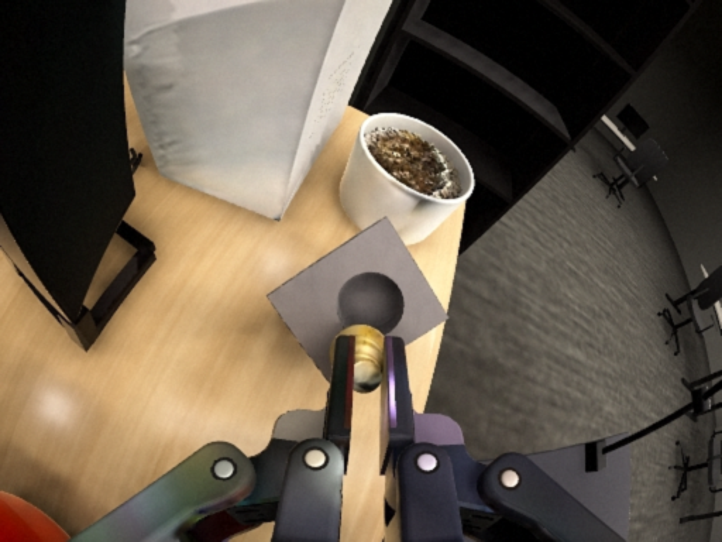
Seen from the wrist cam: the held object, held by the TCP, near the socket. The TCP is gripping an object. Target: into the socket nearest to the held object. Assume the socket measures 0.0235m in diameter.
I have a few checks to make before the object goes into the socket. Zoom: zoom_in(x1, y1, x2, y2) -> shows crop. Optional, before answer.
zoom_in(220, 180, 480, 440)
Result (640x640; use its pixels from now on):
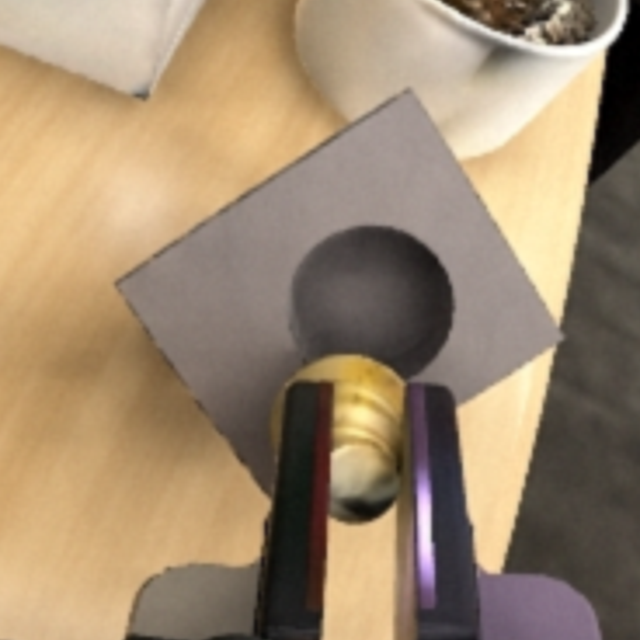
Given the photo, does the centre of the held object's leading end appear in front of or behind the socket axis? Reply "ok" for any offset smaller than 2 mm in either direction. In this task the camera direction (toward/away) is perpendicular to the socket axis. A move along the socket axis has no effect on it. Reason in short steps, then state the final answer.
Leading end at (344, 426), socket at (370, 309)
Gap along the axis ≈ 2.3 mm
Pushed straight in, it lands at (344, 420)
Its miss has a component of 108.4 px away from the viewer
Scale that way ≈ 6.68 px/mm
Offset = 108.4 / 6.68 = 16.2 mm
Answer: Behind
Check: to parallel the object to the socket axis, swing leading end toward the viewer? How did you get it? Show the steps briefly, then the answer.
Leading end at (344, 426)
20 mm back along its center line: (350, 473)
If it were straight, that would be at (346, 488)
The difference has a component of 14.0 px toward the viewer
At about 7.52 px/mm, that's 14.0 / 7.52 = 1.9 mm
Its tail end leans asin(1.9 / 20) = 5° that way, so its leading end points away from the viewer
Answer: Yes
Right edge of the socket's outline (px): (454, 300)
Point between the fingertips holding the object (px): (363, 438)
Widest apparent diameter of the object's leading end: 147 px
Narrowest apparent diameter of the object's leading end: 139 px
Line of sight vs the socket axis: 14°
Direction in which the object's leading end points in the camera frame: [-0.04, -0.02, 1.00]
